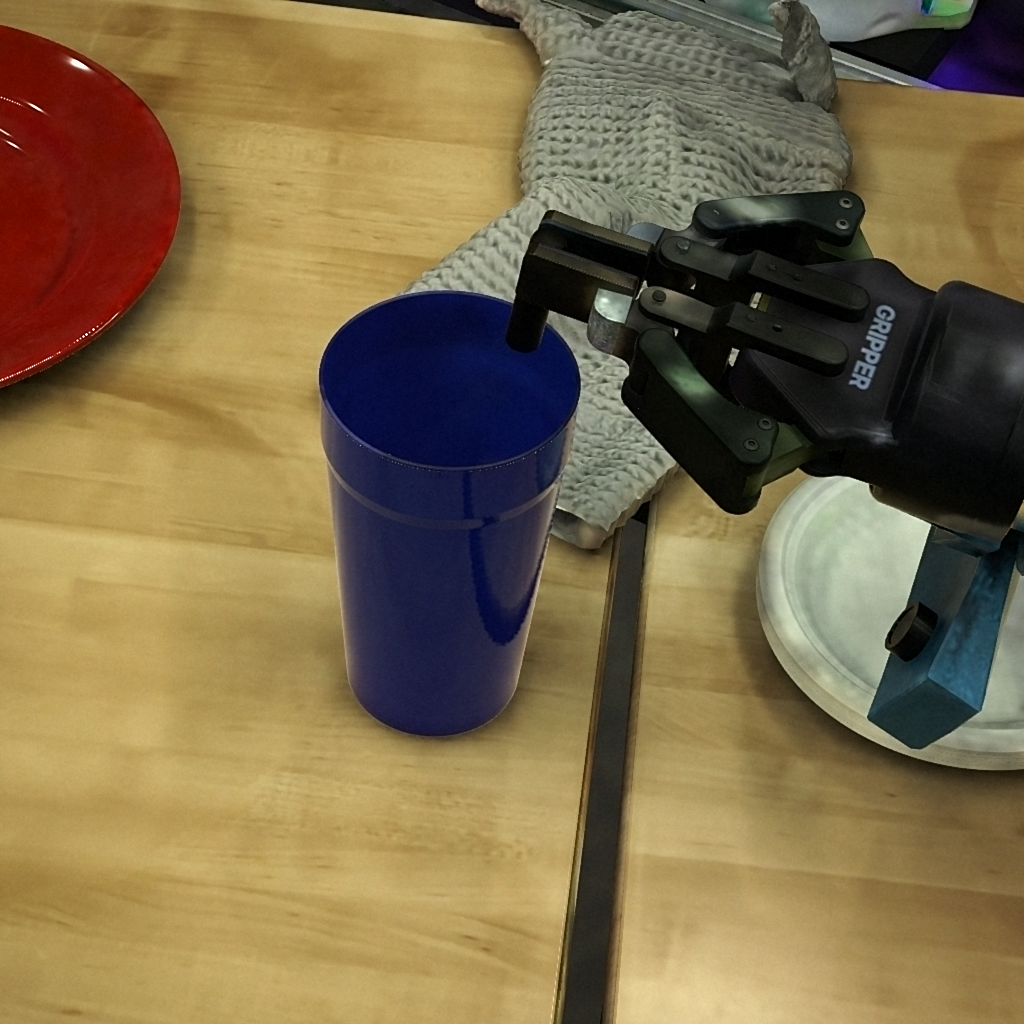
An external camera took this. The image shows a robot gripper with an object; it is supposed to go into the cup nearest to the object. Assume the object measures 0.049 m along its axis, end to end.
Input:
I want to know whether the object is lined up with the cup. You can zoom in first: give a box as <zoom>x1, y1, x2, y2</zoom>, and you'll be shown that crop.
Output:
<zoom>170, 160, 800, 790</zoom>
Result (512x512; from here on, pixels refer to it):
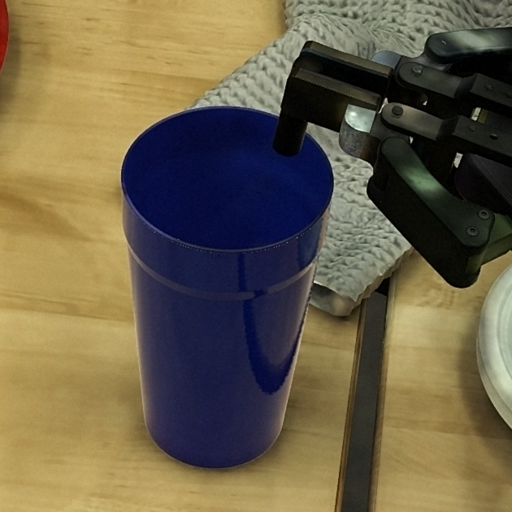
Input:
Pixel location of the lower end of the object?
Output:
(286, 145)
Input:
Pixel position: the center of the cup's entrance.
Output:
(227, 176)
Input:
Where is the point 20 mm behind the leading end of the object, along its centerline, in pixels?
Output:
(295, 112)
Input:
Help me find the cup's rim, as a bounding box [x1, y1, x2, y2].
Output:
[125, 107, 329, 249]
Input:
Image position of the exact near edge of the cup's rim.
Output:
(222, 249)
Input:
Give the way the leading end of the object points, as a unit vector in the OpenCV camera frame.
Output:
[-0.17, 0.61, 0.77]
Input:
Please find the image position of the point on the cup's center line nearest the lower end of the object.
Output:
(228, 153)
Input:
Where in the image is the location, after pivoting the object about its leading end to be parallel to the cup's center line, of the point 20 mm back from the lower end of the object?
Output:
(289, 108)
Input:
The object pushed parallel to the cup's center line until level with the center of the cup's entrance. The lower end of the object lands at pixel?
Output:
(284, 167)
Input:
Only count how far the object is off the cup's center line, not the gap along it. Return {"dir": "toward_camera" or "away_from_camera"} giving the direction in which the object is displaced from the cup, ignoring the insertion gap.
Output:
{"dir": "away_from_camera"}
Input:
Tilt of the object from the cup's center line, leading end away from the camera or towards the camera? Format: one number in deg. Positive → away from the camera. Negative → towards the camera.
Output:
6
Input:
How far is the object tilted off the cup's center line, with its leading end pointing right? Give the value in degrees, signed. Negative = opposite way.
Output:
-7
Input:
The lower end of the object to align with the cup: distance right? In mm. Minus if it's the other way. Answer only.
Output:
-23.2
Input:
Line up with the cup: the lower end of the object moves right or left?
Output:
Left
